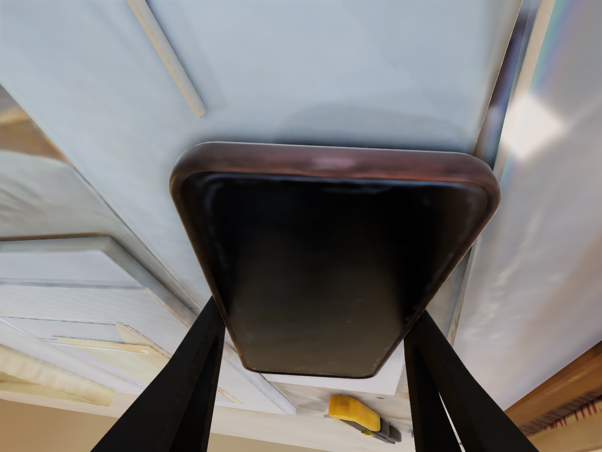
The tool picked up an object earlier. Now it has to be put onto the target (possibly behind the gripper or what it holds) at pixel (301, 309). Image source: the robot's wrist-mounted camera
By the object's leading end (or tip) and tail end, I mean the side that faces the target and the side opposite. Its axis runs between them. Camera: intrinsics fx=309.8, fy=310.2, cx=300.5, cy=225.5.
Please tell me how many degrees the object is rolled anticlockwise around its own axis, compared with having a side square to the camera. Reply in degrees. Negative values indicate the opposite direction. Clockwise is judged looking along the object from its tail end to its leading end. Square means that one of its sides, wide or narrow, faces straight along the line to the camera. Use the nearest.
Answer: -3
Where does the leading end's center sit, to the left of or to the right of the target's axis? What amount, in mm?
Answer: 6 mm right
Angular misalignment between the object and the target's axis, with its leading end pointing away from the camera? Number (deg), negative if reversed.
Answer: +1
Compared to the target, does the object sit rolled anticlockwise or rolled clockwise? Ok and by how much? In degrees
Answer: 11° clockwise
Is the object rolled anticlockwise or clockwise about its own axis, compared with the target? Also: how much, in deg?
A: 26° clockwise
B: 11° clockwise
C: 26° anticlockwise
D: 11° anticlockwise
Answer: B
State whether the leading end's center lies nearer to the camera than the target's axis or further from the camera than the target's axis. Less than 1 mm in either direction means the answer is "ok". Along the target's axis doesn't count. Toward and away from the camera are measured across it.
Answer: nearer
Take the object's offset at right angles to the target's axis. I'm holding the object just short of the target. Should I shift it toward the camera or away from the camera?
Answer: I should shift it away from the camera.
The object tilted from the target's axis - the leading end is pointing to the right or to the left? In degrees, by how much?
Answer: 5° left
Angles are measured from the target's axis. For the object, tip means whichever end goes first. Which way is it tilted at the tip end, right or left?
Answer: left
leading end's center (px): [316, 301]
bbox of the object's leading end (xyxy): [169, 135, 505, 363]
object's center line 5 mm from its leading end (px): [316, 313]
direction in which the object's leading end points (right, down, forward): [0.05, -0.76, 0.64]
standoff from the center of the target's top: 5 mm
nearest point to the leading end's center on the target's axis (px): [300, 319]
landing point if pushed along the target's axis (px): [317, 290]
